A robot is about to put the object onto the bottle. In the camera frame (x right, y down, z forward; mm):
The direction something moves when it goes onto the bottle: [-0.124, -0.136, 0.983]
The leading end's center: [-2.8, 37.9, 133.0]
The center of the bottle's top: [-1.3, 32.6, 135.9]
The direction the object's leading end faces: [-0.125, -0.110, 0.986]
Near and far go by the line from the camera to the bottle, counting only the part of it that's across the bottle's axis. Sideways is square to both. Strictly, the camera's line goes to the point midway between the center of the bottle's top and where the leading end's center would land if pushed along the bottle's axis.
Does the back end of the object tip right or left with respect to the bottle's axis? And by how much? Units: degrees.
0°
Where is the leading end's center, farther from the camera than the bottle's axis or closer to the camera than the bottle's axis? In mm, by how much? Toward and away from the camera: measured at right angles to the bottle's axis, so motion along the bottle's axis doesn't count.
farther, 4.3 mm
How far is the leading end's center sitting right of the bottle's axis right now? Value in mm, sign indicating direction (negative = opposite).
-3.1
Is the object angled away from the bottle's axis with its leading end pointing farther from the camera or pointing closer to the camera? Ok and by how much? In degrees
farther, 1°
